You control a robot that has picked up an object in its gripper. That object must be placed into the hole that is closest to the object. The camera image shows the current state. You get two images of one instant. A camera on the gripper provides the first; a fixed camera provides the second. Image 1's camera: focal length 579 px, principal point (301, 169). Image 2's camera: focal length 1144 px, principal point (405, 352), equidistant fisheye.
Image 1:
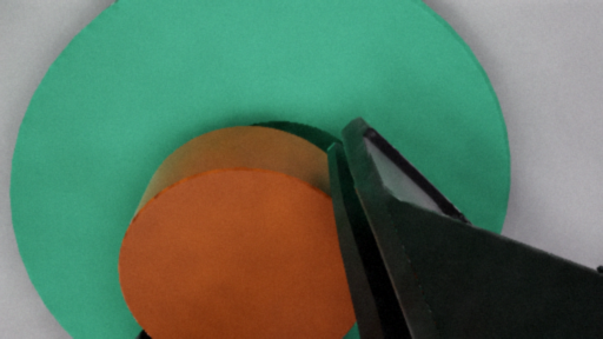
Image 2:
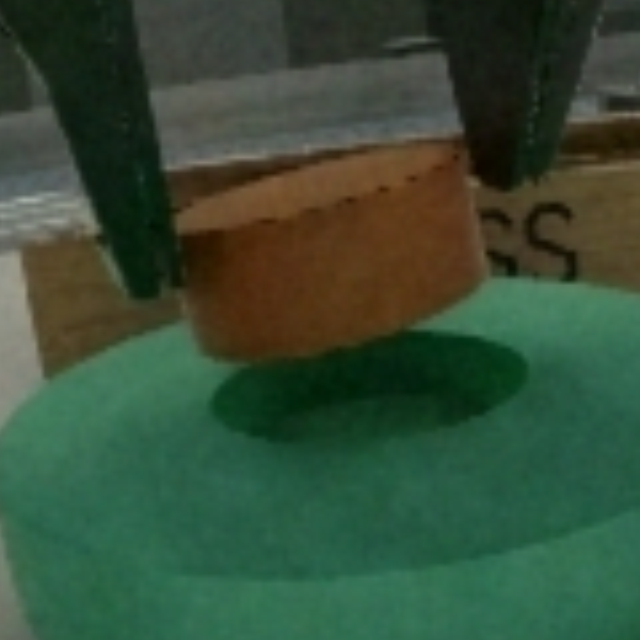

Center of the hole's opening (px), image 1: (275, 219)
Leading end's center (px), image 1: (251, 226)
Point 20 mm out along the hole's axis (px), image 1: (289, 281)
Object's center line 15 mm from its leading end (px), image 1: (245, 281)
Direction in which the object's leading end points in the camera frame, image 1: [-0.02, -0.44, 0.90]
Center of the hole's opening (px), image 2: (368, 380)
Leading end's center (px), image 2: (341, 306)
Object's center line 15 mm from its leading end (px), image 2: (309, 185)
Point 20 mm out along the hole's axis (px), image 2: (348, 212)
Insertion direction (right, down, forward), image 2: [0.10, 0.95, 0.31]
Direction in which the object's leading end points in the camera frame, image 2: [0.23, 0.93, 0.29]
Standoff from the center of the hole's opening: 8 mm
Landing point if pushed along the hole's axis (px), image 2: (348, 368)
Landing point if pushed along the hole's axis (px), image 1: (248, 205)

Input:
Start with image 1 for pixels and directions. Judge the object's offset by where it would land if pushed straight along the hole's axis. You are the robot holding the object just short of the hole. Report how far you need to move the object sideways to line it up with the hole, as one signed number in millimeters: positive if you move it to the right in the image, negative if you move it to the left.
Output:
+4 mm

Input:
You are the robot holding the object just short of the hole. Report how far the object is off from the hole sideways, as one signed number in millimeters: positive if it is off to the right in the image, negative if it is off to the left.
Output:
-4 mm

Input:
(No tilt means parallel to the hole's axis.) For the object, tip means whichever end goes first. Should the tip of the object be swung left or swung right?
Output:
It should be swung left.

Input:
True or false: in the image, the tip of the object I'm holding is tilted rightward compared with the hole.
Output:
True

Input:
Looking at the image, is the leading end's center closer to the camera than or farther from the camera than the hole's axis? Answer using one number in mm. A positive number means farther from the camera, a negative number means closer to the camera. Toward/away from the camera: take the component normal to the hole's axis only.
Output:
-4

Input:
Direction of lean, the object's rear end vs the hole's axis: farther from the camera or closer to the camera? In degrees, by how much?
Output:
Farther, 2°
